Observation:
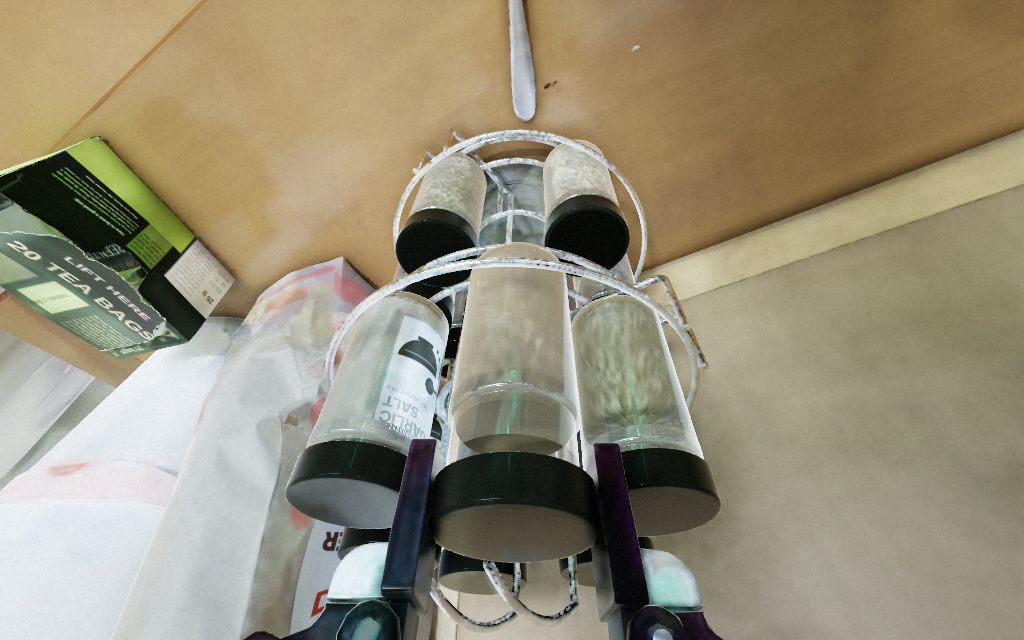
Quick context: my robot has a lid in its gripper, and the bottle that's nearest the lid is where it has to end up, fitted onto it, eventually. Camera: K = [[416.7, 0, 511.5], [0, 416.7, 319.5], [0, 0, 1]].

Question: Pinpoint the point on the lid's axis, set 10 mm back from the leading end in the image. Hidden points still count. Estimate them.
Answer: (513, 527)
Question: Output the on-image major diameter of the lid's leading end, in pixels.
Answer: 162 px
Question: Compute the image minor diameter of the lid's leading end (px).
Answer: 69 px
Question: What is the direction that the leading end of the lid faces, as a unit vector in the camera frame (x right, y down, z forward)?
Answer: [0.03, -0.70, 0.71]
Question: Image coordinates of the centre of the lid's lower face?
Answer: (514, 490)
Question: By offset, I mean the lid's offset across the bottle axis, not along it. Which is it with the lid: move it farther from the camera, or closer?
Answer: Move it farther from the camera, 2.2 mm.
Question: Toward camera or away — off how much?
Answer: 2.2 mm toward the camera.
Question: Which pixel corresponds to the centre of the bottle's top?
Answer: (513, 432)
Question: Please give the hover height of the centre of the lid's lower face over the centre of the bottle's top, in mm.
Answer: 19.5 mm
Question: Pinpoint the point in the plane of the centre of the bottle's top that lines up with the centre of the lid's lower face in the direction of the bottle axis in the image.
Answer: (515, 429)
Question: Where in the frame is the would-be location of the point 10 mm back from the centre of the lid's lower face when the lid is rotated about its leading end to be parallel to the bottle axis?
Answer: (513, 527)
